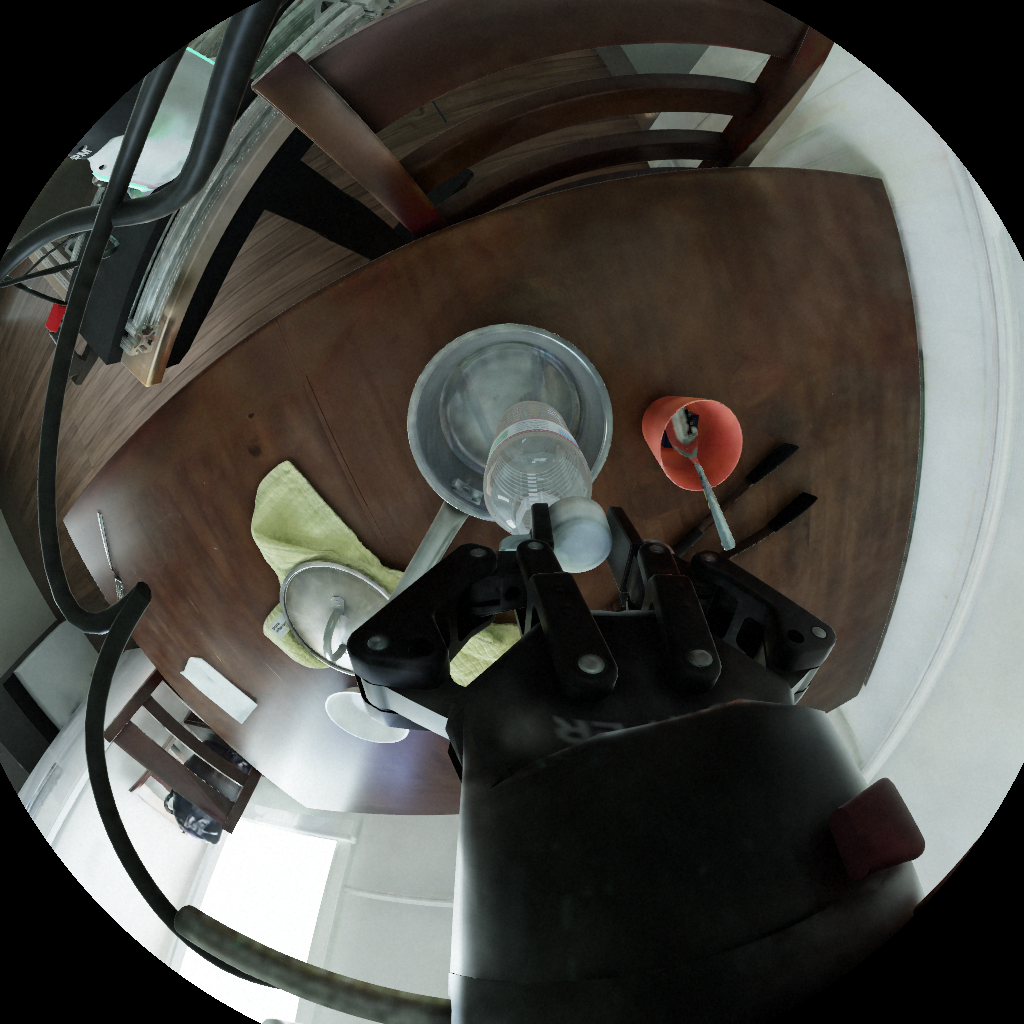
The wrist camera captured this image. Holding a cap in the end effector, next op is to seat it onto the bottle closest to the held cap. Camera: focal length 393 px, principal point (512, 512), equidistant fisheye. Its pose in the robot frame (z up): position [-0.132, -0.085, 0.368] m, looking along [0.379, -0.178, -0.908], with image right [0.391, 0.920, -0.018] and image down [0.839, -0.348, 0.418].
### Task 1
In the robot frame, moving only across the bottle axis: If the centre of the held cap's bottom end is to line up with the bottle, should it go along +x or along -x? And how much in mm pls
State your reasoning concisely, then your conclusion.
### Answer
Move right ≈ -14.2 mm, along [0.18, 0.98, 0.00]
Move to the far side ≈ 2.1 mm, along [0.98, -0.18, 0.00]
x: -14.2 × 0.18 + 2.1 × 0.98 = -0.5 mm
=> 0.5 mm -x
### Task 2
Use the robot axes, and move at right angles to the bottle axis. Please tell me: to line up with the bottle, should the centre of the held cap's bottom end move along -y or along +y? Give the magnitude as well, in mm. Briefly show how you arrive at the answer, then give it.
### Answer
Move right ≈ -14.2 mm, along [0.18, 0.98, 0.00]
Move to the far side ≈ 2.1 mm, along [0.98, -0.18, 0.00]
y: -14.2 × 0.98 + 2.1 × -0.18 = -14.3 mm
=> 14.3 mm -y
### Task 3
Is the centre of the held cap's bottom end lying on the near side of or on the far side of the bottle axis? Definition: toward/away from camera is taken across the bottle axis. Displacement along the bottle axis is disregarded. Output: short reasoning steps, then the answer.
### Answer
Leading end at (573, 524), bottle at (542, 525)
Gap along the axis ≈ 9.4 mm
Pushed straight on, it lands at (571, 515)
Its miss has a component of 4.0 px to the near side
Scale that way ≈ 1.9 px/mm
Offset = 4.0 / 1.9 = 2.1 mm
=> Near side
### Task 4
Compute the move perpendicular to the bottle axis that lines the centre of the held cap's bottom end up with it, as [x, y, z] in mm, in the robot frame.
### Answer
[-0.5, -14.4, 0.0]
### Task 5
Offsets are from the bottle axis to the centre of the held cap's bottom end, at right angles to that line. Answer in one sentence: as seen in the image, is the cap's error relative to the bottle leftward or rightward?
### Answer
Its error is rightward.
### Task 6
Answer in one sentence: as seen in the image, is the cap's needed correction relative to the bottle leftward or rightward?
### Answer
Its needed correction is leftward.
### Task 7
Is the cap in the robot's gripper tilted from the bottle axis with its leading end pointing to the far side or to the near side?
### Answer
Near side
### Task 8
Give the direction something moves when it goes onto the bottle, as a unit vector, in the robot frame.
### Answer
[0.00, 0.00, -1.00]
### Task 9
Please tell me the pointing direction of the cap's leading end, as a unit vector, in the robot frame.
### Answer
[-0.11, 0.03, -0.99]
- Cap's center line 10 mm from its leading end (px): (576, 537)
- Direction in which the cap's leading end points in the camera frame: [0.00, -0.52, 0.85]
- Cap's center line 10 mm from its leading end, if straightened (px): (576, 535)
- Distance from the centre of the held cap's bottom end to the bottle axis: 14.4 mm
